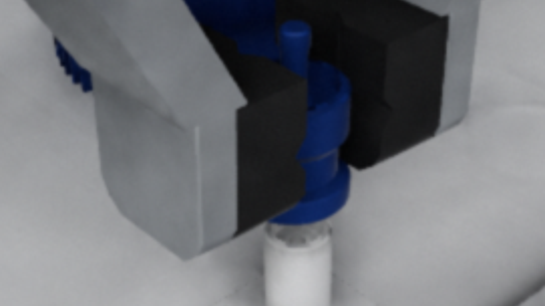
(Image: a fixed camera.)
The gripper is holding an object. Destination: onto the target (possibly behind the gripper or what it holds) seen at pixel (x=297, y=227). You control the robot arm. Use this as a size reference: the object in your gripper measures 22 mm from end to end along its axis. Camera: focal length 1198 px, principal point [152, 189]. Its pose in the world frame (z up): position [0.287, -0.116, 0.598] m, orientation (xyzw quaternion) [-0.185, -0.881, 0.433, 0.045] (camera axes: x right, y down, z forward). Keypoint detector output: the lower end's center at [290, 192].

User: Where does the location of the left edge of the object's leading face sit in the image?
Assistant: [231, 191]
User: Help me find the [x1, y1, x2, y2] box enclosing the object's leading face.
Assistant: [232, 159, 349, 227]
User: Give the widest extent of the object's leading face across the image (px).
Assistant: 118 px
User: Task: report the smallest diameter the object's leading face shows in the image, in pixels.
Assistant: 68 px
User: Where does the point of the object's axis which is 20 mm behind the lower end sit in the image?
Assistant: [294, 40]
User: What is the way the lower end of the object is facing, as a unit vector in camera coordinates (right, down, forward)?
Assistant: [0.04, 0.81, 0.58]
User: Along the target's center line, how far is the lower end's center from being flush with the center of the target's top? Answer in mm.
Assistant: 7 mm
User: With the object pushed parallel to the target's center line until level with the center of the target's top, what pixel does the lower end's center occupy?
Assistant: [291, 240]
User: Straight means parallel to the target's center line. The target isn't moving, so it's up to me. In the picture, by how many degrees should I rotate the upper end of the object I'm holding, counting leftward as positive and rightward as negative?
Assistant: 2°
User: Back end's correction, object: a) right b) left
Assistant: b
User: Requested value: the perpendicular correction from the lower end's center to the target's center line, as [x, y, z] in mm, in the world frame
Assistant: [-1.7, -1.8, 0.0]
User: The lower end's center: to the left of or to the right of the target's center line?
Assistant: left
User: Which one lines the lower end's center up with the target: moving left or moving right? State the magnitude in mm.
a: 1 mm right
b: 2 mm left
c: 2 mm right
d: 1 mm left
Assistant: a
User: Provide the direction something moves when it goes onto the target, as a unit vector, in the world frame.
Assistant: [0.00, 0.00, -1.00]
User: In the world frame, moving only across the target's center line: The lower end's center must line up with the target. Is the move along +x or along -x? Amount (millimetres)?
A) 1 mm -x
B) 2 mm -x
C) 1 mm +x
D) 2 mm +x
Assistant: B
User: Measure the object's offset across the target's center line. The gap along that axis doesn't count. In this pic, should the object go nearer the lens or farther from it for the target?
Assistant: Farther
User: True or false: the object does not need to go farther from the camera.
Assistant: False
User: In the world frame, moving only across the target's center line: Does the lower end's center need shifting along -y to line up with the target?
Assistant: yes
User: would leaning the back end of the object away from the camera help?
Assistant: no
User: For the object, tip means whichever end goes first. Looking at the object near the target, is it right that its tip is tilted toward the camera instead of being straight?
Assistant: Yes
